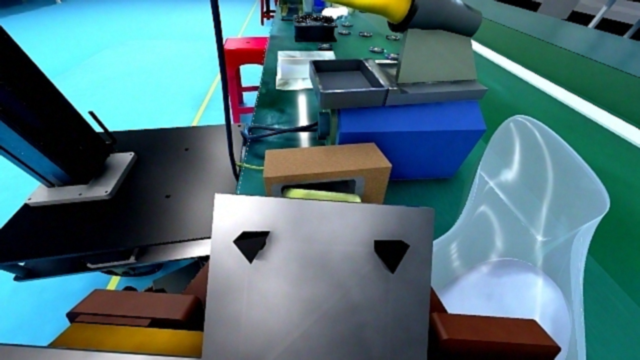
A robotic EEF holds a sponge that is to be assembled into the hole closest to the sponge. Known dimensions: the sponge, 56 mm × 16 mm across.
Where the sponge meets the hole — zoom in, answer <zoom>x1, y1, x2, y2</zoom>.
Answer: <zoom>250, 140, 390, 280</zoom>
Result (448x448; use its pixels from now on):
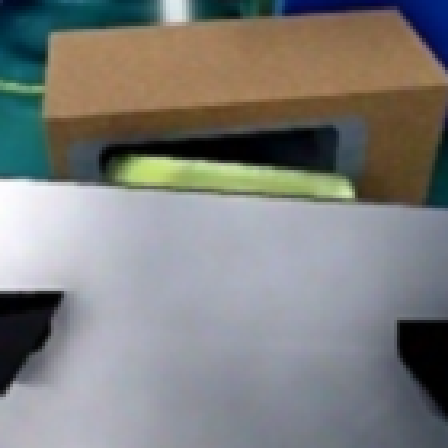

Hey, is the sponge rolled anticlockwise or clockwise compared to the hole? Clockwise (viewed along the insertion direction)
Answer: clockwise

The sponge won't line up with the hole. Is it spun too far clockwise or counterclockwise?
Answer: It's spun 3° too far clockwise.
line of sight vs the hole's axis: 40 degrees

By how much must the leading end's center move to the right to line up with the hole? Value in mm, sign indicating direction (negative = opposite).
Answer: -0.6
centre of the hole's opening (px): (221, 166)
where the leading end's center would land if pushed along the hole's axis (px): (222, 158)
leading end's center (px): (229, 186)
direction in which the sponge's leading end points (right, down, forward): [0.07, -0.58, 0.81]

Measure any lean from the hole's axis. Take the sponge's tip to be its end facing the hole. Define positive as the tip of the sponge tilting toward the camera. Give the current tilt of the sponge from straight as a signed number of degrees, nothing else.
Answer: -3

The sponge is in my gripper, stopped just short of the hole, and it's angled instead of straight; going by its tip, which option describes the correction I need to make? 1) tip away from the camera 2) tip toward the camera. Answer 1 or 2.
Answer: 2

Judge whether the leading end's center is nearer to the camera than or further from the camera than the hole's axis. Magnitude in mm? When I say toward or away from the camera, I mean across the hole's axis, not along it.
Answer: nearer, 2.3 mm

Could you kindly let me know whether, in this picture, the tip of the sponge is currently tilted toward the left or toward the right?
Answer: The tip is tilted toward the right.

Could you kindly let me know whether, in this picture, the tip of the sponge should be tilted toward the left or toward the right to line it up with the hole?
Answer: The tip should be tilted toward the left.
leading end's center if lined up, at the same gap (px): (228, 193)
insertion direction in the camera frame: [-0.15, -0.59, 0.79]
